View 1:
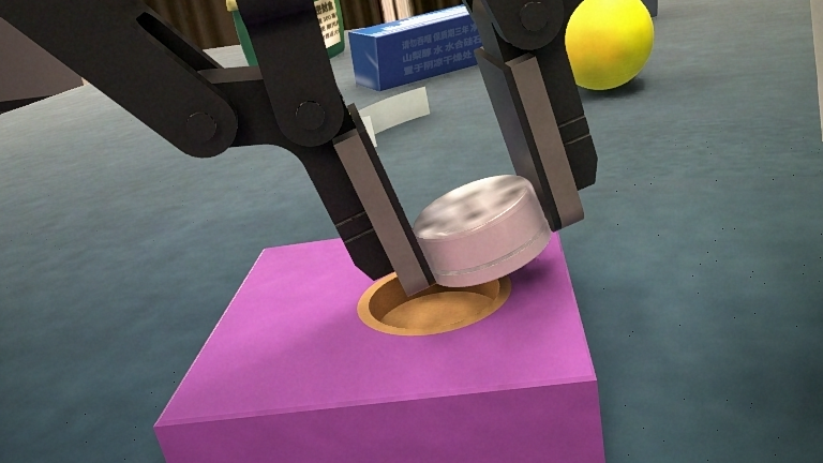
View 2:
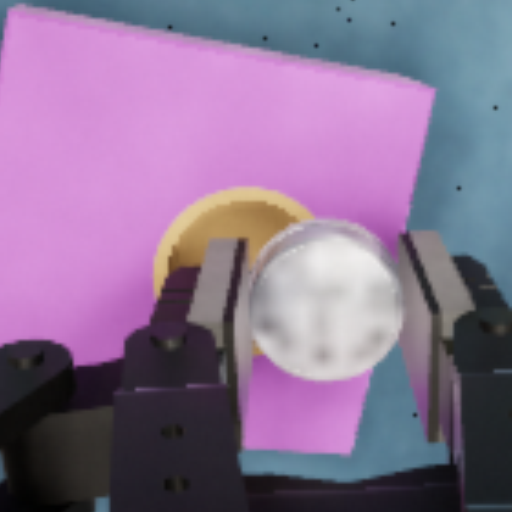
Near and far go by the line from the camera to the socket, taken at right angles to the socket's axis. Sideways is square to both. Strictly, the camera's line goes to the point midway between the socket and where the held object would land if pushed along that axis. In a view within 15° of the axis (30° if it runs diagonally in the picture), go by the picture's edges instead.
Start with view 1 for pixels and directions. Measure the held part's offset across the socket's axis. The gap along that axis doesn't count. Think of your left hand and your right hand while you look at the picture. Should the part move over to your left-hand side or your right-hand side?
It should move over to the left-hand side.
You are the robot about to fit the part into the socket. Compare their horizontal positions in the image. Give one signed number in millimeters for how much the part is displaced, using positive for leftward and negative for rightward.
-13.6 mm
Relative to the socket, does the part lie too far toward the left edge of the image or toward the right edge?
It lies too far toward the right edge.
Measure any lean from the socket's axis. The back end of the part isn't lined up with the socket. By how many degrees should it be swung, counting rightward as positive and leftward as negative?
+12.3°
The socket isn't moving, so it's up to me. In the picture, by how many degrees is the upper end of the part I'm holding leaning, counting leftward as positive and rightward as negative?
12.3°
